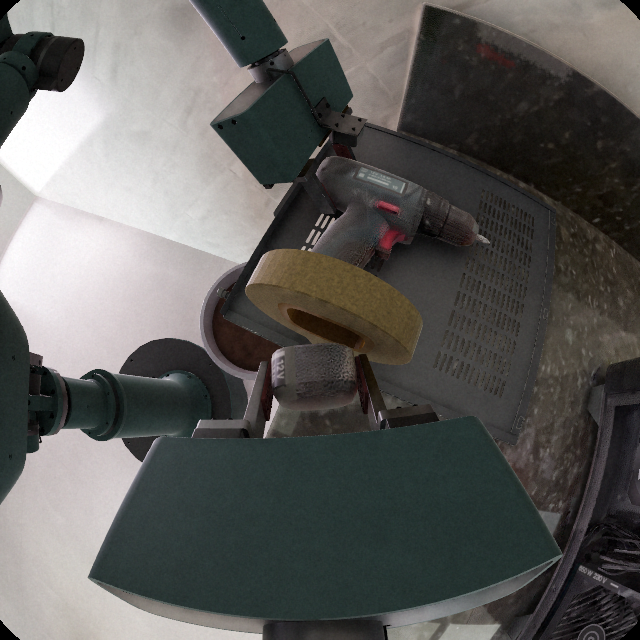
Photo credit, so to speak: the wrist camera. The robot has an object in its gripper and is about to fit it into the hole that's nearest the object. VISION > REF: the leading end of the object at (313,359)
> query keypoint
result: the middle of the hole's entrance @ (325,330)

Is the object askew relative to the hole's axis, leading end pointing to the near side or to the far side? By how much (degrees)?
19° to the far side

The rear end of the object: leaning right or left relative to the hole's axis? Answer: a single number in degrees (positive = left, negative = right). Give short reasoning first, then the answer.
Leading end at (313,359)
30 mm back along its center line: (316,402)
If it were straight, that would be at (295,400)
The difference has a component of 19.9 px right
At about 1.56 px/mm, that's 19.9 / 1.56 = 12.8 mm
Its rear end leans asin(12.8 / 30) = 25° that way, so its leading end points left
=> -25
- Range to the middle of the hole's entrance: 20.5 cm
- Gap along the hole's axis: 21.4 mm
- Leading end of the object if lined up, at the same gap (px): (312,359)
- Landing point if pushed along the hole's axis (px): (325,330)
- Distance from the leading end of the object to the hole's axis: 0.3 mm
